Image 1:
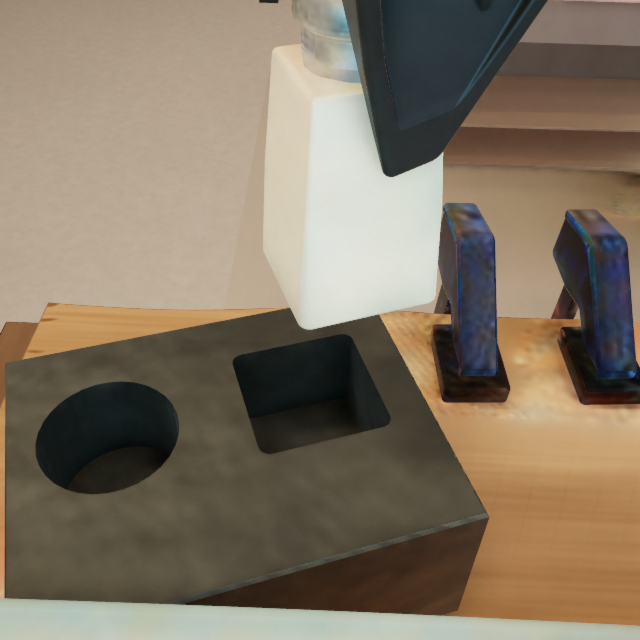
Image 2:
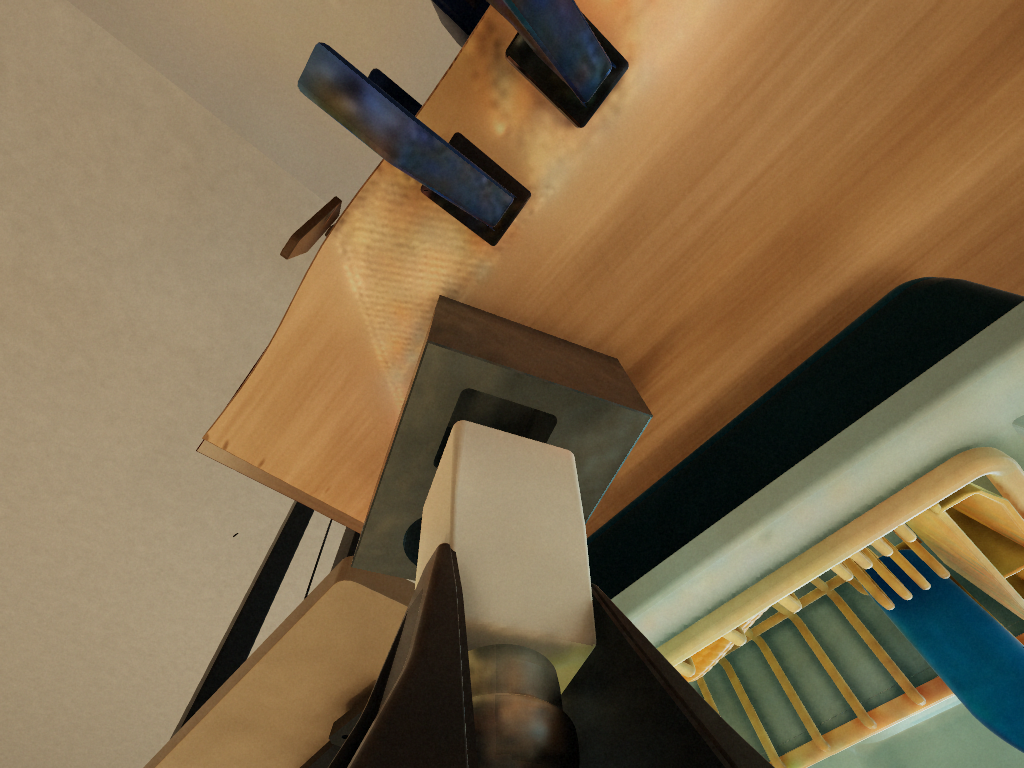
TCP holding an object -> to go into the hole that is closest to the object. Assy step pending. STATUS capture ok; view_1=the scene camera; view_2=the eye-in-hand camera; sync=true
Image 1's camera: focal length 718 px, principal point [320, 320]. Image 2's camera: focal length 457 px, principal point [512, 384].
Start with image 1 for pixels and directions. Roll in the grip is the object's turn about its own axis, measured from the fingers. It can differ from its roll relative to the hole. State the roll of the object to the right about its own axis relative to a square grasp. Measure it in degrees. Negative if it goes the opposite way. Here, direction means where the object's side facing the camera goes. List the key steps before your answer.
Across its leading end, its midline runs from [279, 288] to [409, 261]
Square in the fingers, that would run from [278, 286] to [410, 262]
So it's rolled about 2° to the right
=> 2
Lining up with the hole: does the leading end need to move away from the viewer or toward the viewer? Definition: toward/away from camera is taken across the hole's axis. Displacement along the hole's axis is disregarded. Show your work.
Image 1: leading end at [345, 274], hole at [308, 389]
Image 2: leading end at [496, 481], hole at [494, 442]
Let g be the gap along the axis, d the offset away from image 1's camera, and s the offset to the right in image 1
s ≈ 8.8 mm
In image 1 it looks 29.6 mm out along the axis: 0.66 g + 0.75 d - 0.02 s = 29.6
In image 2 it looks 11.5 mm out along the axis: 0.58 g - 0.55 d - 0.61 s = 11.5
Solving: g = 36.4 mm, d = 7.7 mm
=> toward
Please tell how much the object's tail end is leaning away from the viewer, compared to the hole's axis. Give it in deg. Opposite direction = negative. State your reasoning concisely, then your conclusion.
Leading end at [345, 274]
50 mm back along its center line: [353, 88]
If it were straight, that would be at [356, 90]
The difference has a component of 2.1 px away from the viewer
At about 2.14 px/mm, that's 2.1 / 2.14 = 1.0 mm
Its tail end leans asin(1.0 / 50) = 1° that way, so its leading end points toward the viewer
=> 1
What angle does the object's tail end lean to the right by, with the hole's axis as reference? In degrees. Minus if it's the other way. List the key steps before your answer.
Leading end at [345, 274]
50 mm back along its center line: [353, 88]
If it were straight, that would be at [356, 90]
The difference has a component of 2.9 px to the left
At about 4.75 px/mm, that's 2.9 / 4.75 = 0.6 mm
Its tail end leans asin(0.6 / 50) = 1° that way, so its leading end points to the right
=> -1
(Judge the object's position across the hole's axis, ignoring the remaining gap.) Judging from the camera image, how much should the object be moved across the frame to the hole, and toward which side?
8.8 mm toward the left
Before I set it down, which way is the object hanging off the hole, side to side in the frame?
Right
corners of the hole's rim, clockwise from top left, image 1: [230, 356], [349, 332], [394, 424], [260, 456]
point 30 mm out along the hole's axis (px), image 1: [310, 311]
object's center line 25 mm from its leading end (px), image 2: [497, 548]
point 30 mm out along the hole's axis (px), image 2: [496, 497]
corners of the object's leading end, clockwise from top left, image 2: [456, 415], [577, 450], [531, 538], [421, 511]
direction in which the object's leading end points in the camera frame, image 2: [-0.04, -0.46, 0.89]
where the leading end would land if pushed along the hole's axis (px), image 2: [493, 415]
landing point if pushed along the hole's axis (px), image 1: [340, 370]
